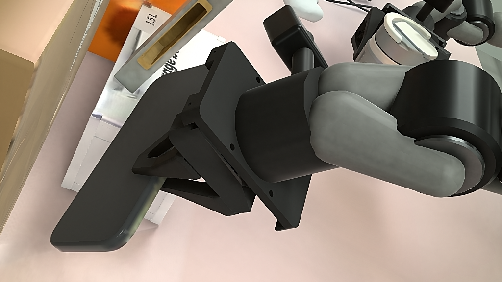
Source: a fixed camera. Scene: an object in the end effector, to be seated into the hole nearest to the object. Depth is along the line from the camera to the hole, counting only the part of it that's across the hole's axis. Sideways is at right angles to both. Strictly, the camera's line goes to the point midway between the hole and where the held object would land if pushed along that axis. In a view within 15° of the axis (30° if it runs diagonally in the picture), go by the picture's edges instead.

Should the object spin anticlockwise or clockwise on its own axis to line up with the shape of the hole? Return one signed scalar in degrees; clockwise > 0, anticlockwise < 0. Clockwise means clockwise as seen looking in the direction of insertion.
-16
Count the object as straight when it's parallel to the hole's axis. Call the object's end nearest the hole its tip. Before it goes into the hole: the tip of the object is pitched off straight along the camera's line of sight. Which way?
Toward the lens
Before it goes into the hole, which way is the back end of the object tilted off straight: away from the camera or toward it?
The back end is tilted 18° away from the camera.
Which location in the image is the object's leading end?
(191, 71)
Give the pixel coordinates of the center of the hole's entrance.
(173, 35)
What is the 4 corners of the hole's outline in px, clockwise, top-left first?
(140, 57), (198, 1), (208, 11), (150, 66)
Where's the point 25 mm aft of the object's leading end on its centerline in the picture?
(177, 94)
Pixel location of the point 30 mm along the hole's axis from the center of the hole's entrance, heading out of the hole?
(160, 51)
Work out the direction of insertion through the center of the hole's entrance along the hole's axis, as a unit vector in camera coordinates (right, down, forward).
[0.24, -0.55, 0.80]
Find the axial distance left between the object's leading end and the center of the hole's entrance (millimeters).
43.5
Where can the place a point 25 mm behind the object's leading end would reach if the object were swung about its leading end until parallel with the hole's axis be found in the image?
(181, 87)
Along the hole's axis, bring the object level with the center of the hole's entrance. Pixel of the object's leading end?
(207, 47)
